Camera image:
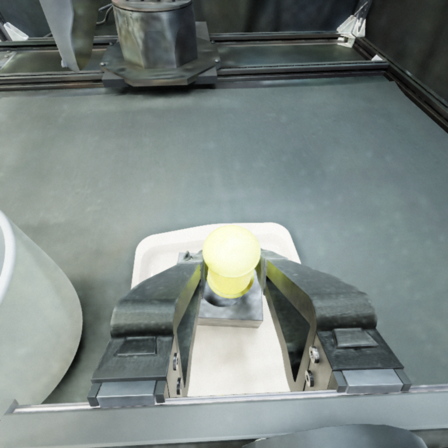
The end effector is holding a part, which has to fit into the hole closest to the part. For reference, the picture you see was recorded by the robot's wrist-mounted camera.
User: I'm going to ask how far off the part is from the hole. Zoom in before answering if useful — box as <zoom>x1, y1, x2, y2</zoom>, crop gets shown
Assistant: <zoom>160, 210, 270, 320</zoom>
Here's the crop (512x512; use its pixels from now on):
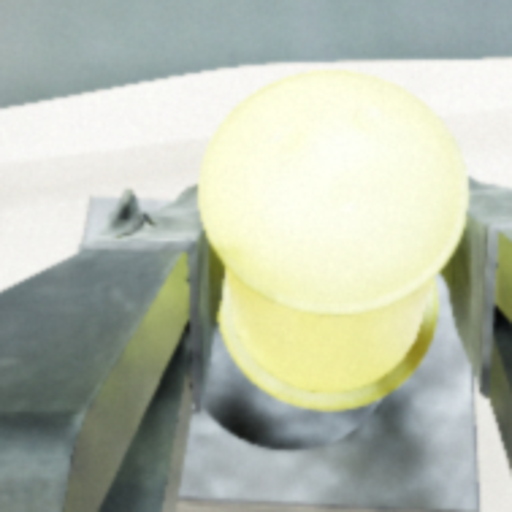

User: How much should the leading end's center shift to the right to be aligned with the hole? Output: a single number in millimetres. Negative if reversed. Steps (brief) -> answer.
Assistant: Leading end at (327,300), hole at (289,341)
Gap along the axis ≈ 14.2 mm
Pushed straight in, it lands at (324,333)
Its miss has a component of 33.8 px to the right
Scale that way ≈ 6.03 px/mm
Offset = 33.8 / 6.03 = 5.6 mm
Answer: -5.6

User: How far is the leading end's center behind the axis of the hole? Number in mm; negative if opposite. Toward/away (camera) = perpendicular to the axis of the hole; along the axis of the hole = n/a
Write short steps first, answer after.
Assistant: Leading end at (327,300), hole at (289,341)
Gap along the axis ≈ 14.2 mm
Pushed straight in, it lands at (324,333)
Its miss has a component of 11.2 px away from the viewer
Scale that way ≈ 5.83 px/mm
Offset = 11.2 / 5.83 = 1.9 mm
Answer: 1.9

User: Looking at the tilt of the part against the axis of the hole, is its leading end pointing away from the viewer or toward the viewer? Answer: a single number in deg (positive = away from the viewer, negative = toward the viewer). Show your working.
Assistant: Leading end at (327,300)
30 mm back along its center line: (331,220)
If it were straight, that would be at (336,212)
The difference has a component of 8.1 px toward the viewer
At about 6.84 px/mm, that's 8.1 / 6.84 = 1.2 mm
Its back end leans asin(1.2 / 30) = 2° that way, so its leading end points away from the viewer
Answer: 2

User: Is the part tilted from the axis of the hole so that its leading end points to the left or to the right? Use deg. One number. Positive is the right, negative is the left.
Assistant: 1
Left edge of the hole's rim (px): (184,334)
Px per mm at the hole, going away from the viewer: 5.9
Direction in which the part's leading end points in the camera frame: [0.00, 0.53, 0.85]
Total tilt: 3°
